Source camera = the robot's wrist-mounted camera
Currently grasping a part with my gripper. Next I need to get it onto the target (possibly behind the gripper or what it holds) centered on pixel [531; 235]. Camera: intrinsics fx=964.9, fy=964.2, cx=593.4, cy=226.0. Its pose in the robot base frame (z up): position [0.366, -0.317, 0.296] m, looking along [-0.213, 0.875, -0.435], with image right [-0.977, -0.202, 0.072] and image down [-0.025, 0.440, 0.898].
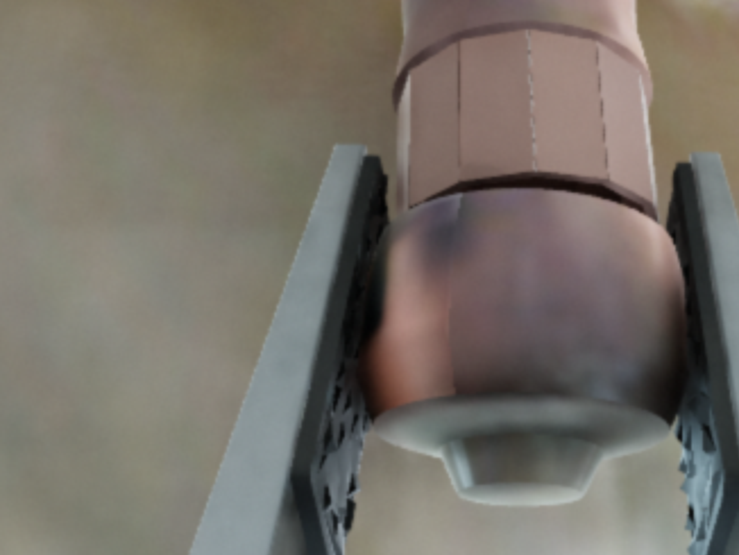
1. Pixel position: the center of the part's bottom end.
(528, 257)

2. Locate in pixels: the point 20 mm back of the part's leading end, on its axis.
(523, 407)

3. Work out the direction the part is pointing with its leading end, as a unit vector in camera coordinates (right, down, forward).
[0.00, -0.90, 0.43]

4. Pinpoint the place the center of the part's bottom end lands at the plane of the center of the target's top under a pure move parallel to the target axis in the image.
(527, 237)

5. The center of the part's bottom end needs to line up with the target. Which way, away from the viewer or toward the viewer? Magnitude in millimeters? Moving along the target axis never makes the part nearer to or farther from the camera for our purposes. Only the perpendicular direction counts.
0.4 mm toward

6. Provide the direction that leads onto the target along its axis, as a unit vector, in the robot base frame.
[0.00, 0.00, -1.00]

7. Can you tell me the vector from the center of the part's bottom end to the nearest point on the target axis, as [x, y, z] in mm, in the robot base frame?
[-0.4, -0.5, 0.0]

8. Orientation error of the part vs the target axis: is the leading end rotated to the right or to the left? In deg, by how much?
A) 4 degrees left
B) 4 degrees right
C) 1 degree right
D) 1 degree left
B

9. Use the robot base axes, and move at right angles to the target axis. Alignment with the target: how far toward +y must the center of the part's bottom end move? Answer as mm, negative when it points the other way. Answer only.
-0.5
